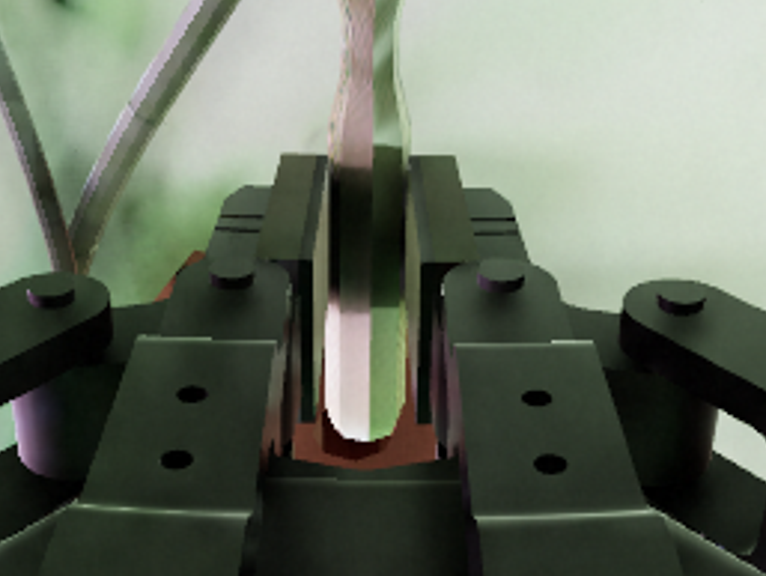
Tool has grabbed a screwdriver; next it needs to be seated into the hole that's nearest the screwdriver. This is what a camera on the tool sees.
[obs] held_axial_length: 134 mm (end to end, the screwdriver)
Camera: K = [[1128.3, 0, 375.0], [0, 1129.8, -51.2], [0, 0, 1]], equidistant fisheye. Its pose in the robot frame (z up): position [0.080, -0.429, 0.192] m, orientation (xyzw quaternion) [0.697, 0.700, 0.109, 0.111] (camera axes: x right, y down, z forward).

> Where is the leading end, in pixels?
[364, 421]
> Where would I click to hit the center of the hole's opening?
[352, 431]
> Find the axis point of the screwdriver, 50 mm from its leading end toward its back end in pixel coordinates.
[366, 114]
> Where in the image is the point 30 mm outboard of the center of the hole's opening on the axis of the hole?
[351, 282]
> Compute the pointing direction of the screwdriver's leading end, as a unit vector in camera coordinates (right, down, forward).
[-0.01, 0.98, 0.17]
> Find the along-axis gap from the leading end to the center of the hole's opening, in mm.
8.3 mm
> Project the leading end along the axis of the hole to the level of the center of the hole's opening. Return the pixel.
[364, 460]
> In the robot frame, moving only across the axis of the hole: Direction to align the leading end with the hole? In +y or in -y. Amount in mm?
-y, 2.1 mm
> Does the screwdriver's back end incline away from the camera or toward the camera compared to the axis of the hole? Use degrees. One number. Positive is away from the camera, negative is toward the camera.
8
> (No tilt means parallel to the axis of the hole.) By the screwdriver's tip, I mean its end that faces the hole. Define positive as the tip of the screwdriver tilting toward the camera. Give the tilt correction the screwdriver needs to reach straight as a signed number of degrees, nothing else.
-8
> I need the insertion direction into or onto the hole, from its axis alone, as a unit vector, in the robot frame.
[1.00, 0.00, 0.00]
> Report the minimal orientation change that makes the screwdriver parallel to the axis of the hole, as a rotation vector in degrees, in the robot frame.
[0, 8, 0]
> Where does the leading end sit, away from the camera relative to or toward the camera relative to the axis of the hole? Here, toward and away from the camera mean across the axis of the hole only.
Toward
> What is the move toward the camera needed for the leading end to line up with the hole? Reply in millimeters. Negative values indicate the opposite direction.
-6.9
